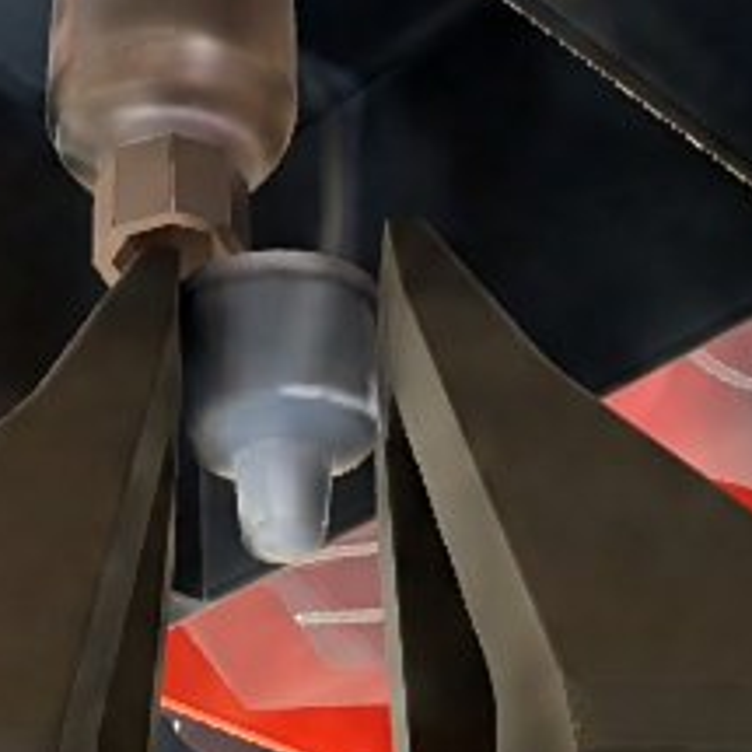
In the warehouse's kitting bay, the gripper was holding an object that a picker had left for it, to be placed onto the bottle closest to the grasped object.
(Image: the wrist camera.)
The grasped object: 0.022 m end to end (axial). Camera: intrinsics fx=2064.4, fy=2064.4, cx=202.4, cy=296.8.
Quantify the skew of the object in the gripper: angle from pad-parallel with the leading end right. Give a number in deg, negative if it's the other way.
-2
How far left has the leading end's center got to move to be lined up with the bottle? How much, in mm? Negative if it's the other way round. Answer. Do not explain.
8.2
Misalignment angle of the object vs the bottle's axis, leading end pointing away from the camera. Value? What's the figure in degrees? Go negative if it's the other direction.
-7
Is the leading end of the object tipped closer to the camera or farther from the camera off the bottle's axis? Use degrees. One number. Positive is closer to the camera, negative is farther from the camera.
7
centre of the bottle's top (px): [172, 261]
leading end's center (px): [274, 300]
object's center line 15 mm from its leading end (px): [280, 468]
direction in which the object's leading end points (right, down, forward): [-0.01, -0.86, 0.50]
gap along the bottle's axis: 3.2 mm
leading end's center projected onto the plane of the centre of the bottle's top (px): [273, 269]
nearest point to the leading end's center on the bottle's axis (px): [173, 293]
